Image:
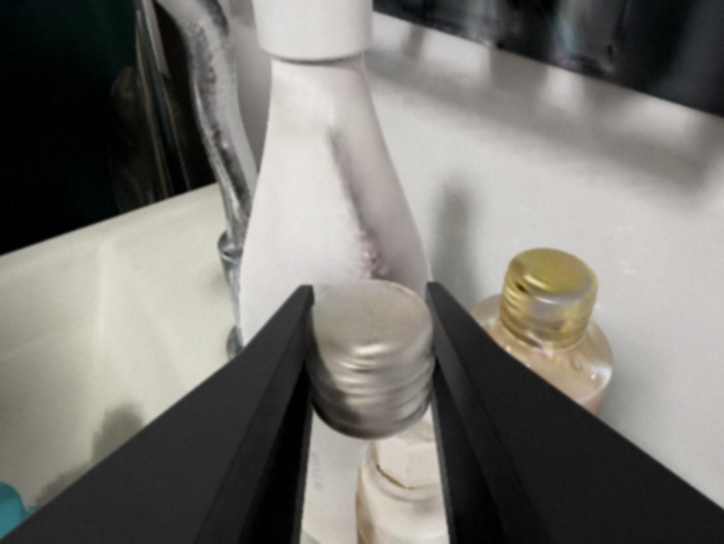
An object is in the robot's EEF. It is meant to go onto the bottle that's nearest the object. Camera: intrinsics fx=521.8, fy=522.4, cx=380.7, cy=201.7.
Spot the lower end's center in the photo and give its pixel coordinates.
(370, 384)
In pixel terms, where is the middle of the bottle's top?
(415, 411)
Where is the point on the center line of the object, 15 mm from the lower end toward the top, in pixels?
(371, 334)
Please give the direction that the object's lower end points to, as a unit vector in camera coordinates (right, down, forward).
[-0.02, 0.85, 0.53]
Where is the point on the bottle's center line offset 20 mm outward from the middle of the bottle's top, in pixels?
(418, 355)
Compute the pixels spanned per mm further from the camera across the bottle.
3.7
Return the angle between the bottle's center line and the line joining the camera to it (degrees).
35°
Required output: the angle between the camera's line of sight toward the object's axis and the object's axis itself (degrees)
39°
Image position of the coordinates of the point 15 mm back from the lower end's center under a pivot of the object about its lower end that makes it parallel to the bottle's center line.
(369, 335)
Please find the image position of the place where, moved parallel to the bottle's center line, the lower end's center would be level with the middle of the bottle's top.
(371, 436)
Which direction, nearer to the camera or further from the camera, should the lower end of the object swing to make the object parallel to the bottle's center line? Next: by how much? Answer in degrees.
further, 1°
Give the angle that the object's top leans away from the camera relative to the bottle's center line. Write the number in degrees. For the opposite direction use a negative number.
+1
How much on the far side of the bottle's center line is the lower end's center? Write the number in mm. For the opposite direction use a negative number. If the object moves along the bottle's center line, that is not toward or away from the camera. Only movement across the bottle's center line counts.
-7.0
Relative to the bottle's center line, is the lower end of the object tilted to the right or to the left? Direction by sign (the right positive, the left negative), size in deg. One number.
-1
